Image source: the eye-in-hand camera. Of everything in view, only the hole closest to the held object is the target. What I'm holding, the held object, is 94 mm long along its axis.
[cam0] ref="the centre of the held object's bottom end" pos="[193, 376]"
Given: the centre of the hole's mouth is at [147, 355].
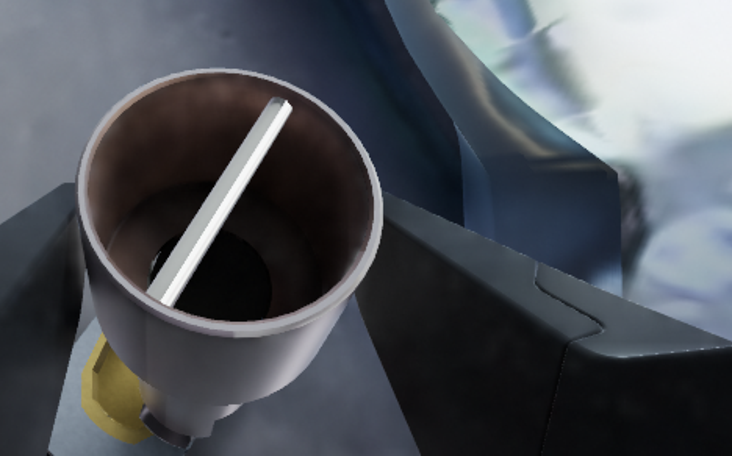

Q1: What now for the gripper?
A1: Swing the held object's rear end 2 deg left and 10 deg toward the bottom of the picture, pivoting on its leading end. Shift the held object 0.0120 m left and 0.0054 m toward the top of the picture. Then push it straight in.
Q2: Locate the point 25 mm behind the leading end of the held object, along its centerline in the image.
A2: [199, 343]
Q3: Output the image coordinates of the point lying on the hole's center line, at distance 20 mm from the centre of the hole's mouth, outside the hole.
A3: [143, 345]
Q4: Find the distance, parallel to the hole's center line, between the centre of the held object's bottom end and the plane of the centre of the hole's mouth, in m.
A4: Hard to tell when looking along the axis: roughly 0.0000 to 0.0120 m. A look from the side would settle it.
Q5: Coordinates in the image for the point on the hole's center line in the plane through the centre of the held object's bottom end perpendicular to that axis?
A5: [146, 353]
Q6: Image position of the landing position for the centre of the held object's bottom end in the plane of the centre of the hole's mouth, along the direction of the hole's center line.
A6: [193, 378]
